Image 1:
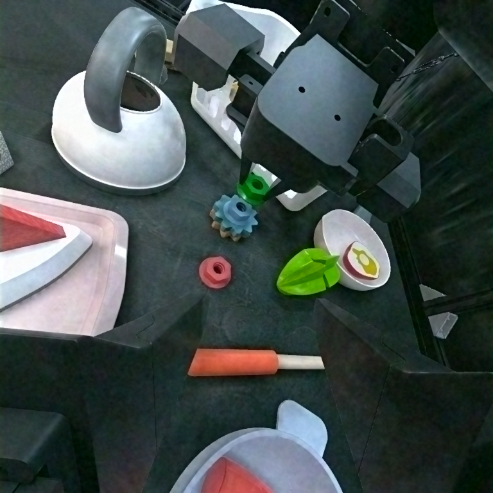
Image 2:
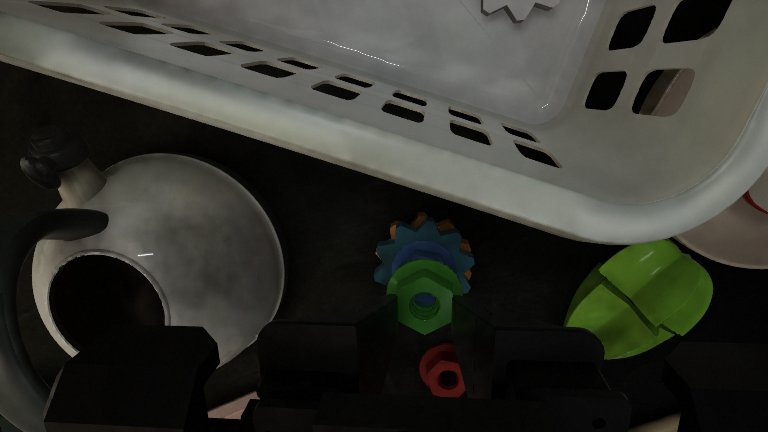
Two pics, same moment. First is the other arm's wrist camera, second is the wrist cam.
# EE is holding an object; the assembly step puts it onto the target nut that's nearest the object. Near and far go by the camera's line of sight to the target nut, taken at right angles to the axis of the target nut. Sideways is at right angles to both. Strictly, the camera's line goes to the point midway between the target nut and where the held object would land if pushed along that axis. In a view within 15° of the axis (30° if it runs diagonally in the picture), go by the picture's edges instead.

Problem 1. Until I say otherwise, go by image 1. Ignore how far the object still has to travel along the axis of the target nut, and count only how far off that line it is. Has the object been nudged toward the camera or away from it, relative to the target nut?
Away from it
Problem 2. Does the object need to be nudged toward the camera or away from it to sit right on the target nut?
Toward it
